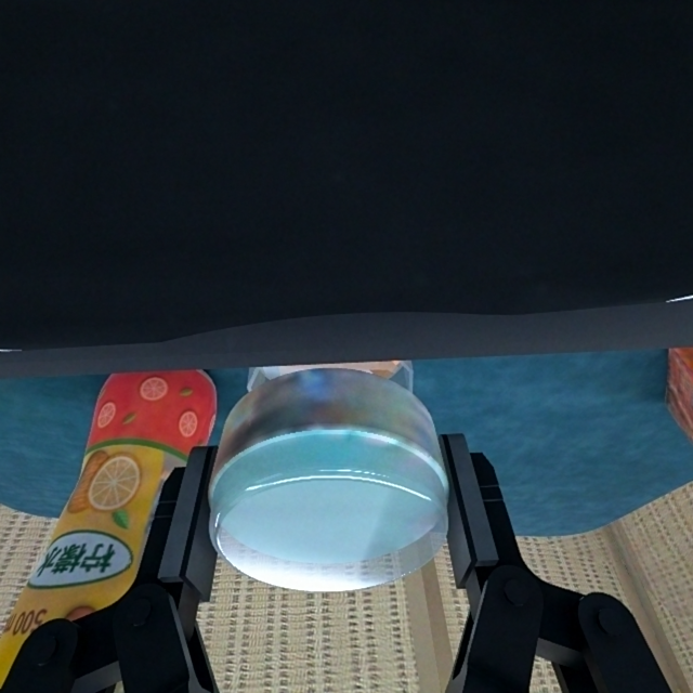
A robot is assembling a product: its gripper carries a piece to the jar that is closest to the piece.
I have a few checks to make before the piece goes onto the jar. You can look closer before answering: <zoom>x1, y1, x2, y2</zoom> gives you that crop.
<zoom>130, 210, 530, 610</zoom>
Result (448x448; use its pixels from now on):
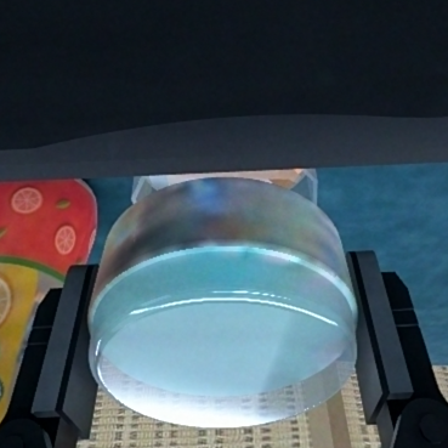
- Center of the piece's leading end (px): (224, 264)
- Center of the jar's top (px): (226, 205)
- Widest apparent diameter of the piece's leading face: 237 px
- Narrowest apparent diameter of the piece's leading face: 153 px
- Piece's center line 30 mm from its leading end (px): (224, 365)
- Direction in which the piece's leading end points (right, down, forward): [-0.03, -0.62, 0.79]
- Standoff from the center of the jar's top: 23.6 mm
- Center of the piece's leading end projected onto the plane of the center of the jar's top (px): (223, 197)
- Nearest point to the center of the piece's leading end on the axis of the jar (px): (227, 271)
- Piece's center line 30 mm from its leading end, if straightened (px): (225, 374)

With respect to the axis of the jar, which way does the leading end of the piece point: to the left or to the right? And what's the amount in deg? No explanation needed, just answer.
Right, 1°

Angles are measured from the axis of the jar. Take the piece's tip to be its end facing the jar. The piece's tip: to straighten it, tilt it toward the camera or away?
Toward, by 11°.

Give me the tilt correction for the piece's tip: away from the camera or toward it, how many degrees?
Toward the camera, 11°

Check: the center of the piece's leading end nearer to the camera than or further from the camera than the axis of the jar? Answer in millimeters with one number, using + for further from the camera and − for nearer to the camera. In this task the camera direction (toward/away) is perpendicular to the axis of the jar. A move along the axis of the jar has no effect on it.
-4.1

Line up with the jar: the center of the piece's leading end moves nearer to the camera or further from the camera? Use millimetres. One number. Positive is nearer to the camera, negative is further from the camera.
-4.1
